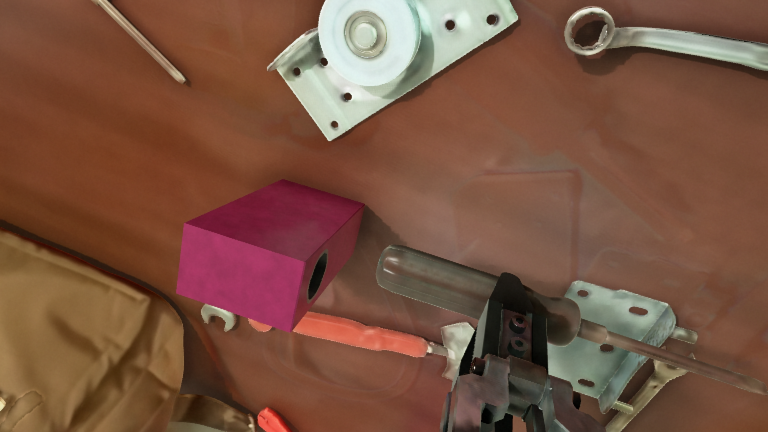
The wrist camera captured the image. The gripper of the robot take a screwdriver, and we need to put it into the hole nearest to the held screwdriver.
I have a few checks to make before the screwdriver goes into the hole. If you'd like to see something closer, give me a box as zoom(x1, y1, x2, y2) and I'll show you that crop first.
zoom(270, 100, 530, 360)
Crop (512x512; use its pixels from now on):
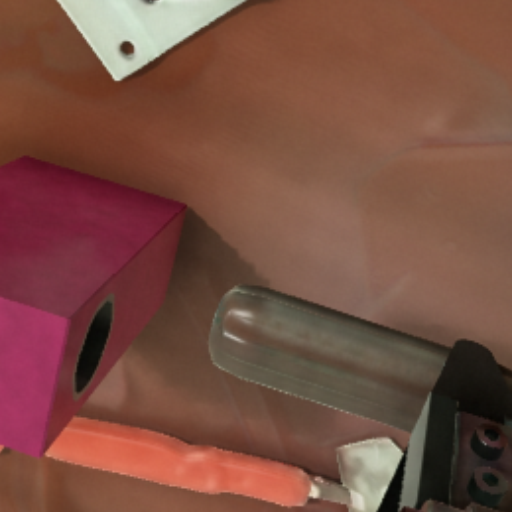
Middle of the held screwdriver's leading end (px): [215, 319]
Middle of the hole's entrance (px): [94, 346]
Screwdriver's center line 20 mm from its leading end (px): [302, 348]
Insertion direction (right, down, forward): [-0.95, -0.29, 0.12]
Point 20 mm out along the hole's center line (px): [177, 373]
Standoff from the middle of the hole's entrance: 25 mm
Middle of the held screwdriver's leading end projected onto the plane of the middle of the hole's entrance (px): [108, 285]
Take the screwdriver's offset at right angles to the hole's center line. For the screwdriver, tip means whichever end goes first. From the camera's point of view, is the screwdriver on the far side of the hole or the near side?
The near side
